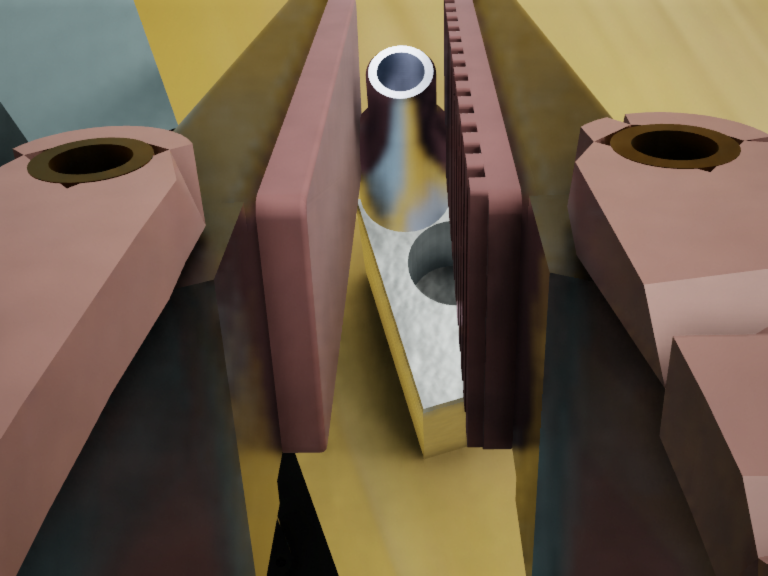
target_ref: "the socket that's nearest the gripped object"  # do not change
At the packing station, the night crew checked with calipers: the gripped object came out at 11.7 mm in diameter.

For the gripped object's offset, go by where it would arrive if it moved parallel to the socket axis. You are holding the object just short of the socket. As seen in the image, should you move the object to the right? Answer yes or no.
Yes
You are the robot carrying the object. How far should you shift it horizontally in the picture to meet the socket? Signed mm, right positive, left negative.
+6.7 mm
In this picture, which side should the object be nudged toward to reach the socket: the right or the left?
It should be nudged toward the right.
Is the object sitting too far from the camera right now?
Yes
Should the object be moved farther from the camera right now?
No
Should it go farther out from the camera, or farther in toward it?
Farther in toward the camera, 1.2 mm.
